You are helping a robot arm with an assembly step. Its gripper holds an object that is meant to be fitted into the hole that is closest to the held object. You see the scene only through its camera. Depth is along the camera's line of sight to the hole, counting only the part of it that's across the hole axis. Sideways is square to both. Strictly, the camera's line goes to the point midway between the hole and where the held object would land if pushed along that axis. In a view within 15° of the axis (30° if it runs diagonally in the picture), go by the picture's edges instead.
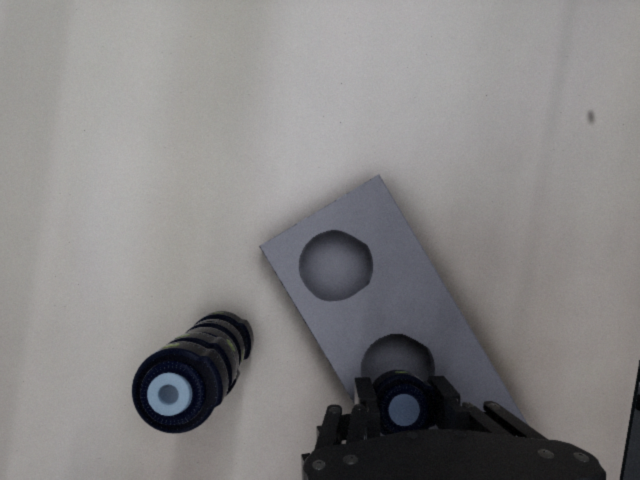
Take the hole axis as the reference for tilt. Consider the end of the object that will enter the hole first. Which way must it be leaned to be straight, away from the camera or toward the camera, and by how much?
Toward the camera, 4°
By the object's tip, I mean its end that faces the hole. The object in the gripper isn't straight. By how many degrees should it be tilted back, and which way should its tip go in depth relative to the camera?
4°, tip toward the camera
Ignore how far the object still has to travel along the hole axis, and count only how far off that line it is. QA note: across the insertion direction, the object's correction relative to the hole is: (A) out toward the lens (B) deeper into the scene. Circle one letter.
A
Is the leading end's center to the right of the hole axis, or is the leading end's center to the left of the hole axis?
Left
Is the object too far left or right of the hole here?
left
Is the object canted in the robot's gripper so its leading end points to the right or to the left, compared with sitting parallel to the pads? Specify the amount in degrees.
0°
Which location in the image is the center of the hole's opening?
(398,369)
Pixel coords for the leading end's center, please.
(400,400)
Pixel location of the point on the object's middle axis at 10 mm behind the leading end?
(405,408)
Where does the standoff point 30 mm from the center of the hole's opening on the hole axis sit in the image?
(412,393)
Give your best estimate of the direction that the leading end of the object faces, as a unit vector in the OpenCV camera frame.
[-0.02, 0.07, 1.00]
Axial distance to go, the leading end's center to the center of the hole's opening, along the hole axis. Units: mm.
6.6 mm
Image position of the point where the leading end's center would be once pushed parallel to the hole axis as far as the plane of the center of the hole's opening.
(397,395)
